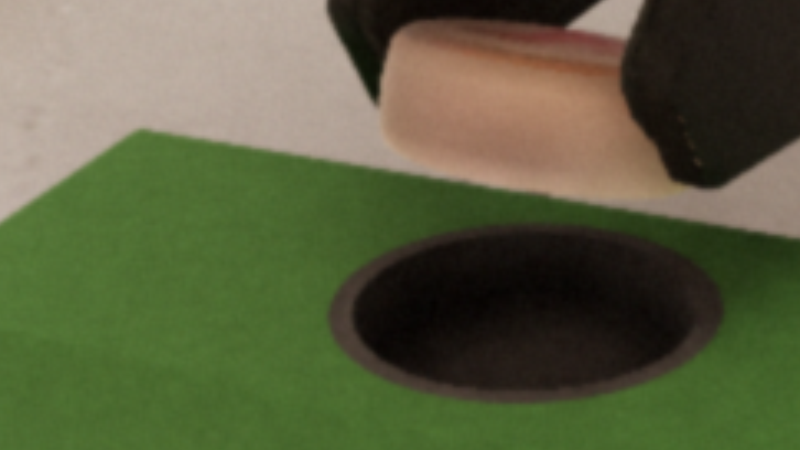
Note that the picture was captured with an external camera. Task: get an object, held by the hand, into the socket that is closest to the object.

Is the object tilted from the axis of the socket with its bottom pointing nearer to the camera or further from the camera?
Nearer
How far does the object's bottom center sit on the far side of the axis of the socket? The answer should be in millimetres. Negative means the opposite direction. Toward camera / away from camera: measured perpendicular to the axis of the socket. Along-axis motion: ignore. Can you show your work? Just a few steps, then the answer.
Bottom at (536, 167), socket at (523, 307)
Gap along the axis ≈ 11.9 mm
Pushed straight in, it lands at (537, 298)
Its miss has a component of 8.1 px further from the camera
Scale that way ≈ 5.5 px/mm
Offset = 8.1 / 5.5 = 1.5 mm
So: 1.5
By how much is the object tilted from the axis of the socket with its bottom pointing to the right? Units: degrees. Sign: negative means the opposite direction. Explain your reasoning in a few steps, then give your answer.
Bottom at (536, 167)
10 mm back along its center line: (557, 43)
If it were straight, that would be at (535, 50)
The difference has a component of 22.2 px to the right
At about 12.81 px/mm, that's 22.2 / 12.81 = 1.7 mm
Its tail end leans asin(1.7 / 10) = 10° that way, so its bottom points to the left
So: -10
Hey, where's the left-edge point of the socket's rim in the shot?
(351, 310)
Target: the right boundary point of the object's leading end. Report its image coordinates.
(698, 189)
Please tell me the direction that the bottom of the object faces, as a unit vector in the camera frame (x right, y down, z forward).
[-0.11, 0.94, 0.33]
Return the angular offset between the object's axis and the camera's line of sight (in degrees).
80
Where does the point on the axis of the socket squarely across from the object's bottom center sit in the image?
(521, 175)
